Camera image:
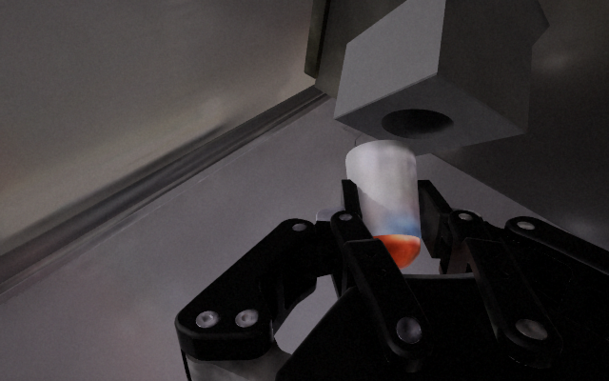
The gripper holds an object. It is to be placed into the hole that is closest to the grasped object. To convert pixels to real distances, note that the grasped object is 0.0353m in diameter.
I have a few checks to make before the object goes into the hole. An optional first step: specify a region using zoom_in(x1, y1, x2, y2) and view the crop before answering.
zoom_in(250, 70, 500, 320)
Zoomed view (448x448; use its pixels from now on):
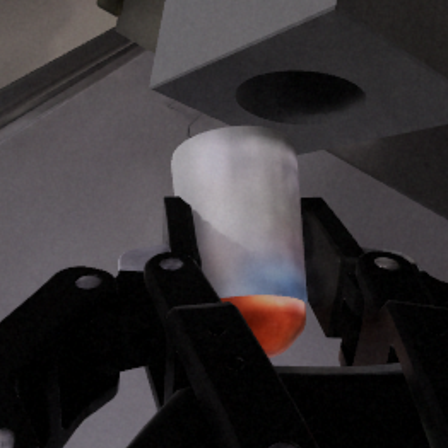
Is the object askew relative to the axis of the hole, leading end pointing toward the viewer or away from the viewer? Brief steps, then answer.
If it were straight, the object would be seen about 71° from end-on
It's seen about 64° from end-on
Its rear end leans 71 - 64 = 7° toward the viewer, so its leading end points away from the viewer
So: away
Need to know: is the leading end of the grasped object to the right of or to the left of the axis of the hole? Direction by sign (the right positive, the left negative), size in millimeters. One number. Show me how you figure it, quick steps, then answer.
Leading end at [232, 154], hole at [298, 100]
Gap along the axis ≈ 18.1 mm
Pushed straight in, it lands at [240, 97]
Its miss has a component of 57.9 px to the left
Scale that way ≈ 3.55 px/mm
Offset = 57.9 / 3.55 = 16.3 mm
So: -16.3
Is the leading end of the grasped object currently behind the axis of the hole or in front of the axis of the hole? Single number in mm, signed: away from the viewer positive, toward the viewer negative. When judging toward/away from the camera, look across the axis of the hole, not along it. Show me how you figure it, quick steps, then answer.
Leading end at [232, 154], hole at [298, 100]
Gap along the axis ≈ 18.1 mm
Pushed straight in, it lands at [240, 97]
Its miss has a component of 1.6 px away from the viewer
Scale that way ≈ 1.47 px/mm
Offset = 1.6 / 1.47 = 1.1 mm
So: 1.1
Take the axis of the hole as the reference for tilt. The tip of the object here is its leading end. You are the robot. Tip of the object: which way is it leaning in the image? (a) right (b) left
b
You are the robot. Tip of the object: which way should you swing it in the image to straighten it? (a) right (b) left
a
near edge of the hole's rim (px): [306, 70]
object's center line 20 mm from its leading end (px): [238, 218]
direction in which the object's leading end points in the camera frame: [0.00, -0.93, 0.36]
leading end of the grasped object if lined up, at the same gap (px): [290, 159]
